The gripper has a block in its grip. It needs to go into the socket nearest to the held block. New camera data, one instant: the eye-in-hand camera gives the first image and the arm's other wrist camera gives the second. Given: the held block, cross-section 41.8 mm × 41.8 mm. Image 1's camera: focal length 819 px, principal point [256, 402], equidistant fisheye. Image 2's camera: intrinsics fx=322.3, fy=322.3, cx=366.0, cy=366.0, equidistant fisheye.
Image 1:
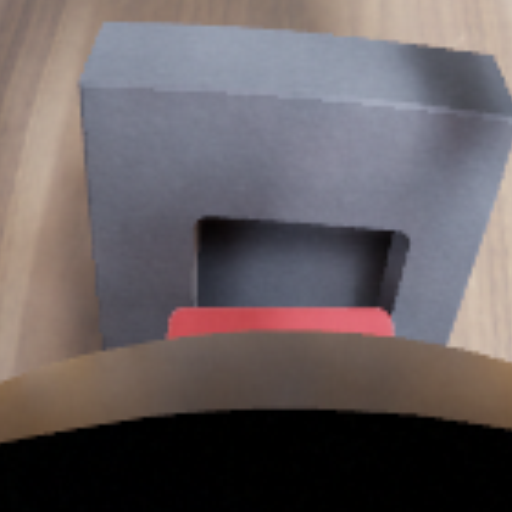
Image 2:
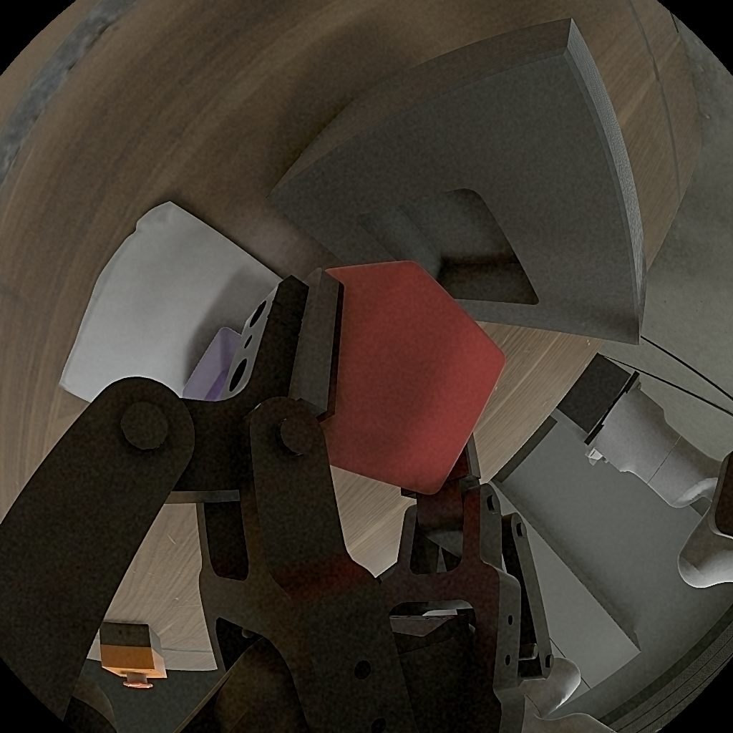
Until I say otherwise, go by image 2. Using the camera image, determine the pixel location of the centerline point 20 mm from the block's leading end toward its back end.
[379, 372]
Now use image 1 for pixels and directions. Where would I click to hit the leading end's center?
[279, 368]
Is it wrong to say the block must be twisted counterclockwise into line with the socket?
Yes
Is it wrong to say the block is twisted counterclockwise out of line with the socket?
No
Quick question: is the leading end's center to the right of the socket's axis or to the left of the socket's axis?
Left
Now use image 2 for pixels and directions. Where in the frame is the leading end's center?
[415, 306]
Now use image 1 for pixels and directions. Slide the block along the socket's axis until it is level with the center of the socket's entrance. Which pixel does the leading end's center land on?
[280, 301]
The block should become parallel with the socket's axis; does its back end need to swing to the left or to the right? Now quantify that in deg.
1° left
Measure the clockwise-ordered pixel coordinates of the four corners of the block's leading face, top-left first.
[172, 301], [389, 302], [368, 423], [189, 422]
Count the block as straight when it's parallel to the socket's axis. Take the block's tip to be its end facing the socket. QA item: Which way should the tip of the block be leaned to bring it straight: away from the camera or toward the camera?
The tip should be leaned 4° away from the camera.
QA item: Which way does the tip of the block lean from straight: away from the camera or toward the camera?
The tip leans 4° toward the camera.
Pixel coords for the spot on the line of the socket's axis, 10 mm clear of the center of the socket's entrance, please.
[293, 334]
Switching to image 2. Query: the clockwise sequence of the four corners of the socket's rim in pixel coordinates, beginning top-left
[351, 217], [474, 185], [541, 305], [432, 297]
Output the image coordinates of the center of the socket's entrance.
[447, 257]
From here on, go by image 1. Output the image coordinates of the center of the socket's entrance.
[293, 302]
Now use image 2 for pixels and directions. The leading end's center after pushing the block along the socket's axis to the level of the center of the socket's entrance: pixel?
[442, 250]
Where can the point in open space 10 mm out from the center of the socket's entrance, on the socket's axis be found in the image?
[434, 283]
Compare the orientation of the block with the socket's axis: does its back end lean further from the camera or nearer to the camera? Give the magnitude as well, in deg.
4° further
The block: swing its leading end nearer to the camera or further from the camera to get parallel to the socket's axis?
Further
